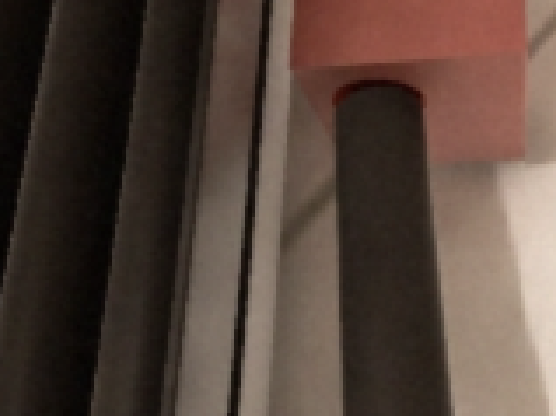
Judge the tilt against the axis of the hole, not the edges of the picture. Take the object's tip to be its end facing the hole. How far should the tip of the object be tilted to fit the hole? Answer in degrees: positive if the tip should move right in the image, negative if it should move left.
+5°

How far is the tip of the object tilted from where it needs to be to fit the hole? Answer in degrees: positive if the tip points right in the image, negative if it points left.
-5°

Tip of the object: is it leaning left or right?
Left.

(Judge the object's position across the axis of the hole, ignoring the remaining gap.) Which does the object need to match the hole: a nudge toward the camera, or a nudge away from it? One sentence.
It needs a nudge away from the camera.

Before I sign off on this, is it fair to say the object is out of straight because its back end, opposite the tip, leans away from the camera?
No
